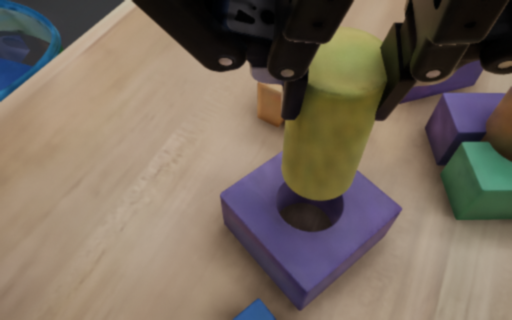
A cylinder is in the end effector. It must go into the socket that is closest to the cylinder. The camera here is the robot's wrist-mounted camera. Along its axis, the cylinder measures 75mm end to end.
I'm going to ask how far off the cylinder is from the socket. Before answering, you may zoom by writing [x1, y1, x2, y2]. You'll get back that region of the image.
[140, 0, 450, 310]
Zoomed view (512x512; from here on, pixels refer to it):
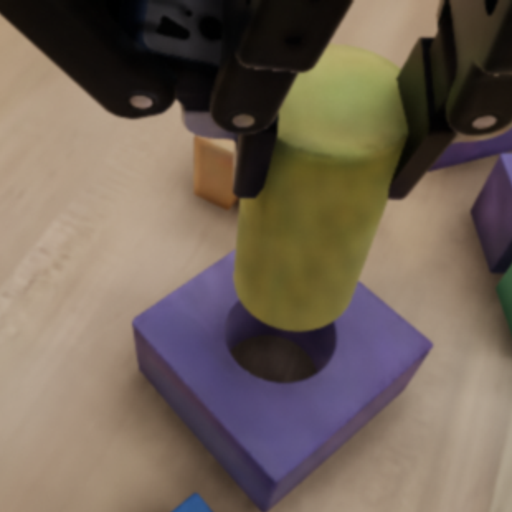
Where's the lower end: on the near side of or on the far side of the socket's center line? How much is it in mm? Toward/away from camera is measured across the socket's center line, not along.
far side, 4.0 mm
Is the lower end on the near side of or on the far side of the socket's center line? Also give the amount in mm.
far side, 4.0 mm
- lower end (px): (293, 279)
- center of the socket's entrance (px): (280, 331)
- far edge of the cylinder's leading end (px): (303, 233)
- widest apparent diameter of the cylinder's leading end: 121 px
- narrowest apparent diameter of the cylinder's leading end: 99 px
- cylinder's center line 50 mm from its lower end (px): (317, 172)
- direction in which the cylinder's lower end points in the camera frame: [0.01, 0.57, 0.82]
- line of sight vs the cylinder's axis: 34 deg
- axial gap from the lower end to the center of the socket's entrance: 27.0 mm
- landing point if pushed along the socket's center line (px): (283, 322)
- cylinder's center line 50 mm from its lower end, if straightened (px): (317, 169)
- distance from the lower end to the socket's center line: 4.0 mm
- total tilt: 1 deg
